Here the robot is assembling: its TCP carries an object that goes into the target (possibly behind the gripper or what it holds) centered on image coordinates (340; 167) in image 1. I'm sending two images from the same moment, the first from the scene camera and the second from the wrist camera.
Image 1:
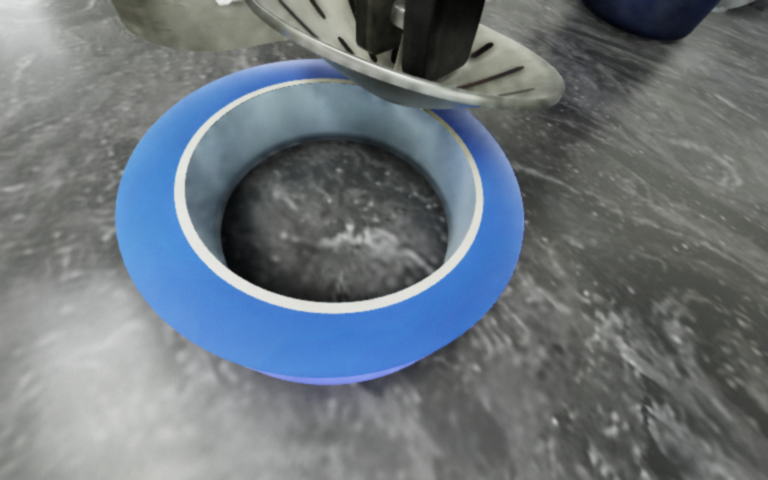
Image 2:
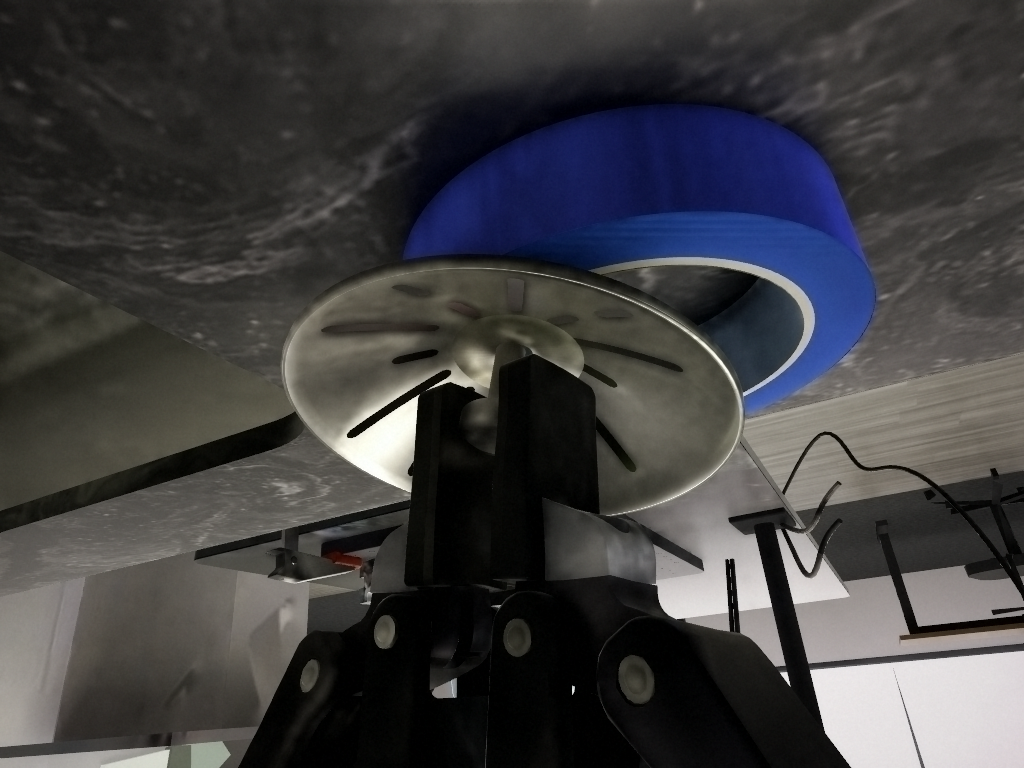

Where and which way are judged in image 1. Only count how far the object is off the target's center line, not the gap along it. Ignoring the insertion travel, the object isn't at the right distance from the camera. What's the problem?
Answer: It's too far from the camera.

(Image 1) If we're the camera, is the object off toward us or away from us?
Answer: away from us

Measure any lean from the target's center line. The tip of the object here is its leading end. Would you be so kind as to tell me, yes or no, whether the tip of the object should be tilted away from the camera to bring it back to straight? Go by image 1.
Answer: Yes

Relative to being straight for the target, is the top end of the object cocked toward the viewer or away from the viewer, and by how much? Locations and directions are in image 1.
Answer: Away from the viewer, 12°

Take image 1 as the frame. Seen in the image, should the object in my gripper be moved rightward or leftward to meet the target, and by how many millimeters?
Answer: Leftward, 14 mm

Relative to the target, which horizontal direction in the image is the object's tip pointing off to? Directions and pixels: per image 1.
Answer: Left

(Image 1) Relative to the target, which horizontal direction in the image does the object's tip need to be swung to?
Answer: Right
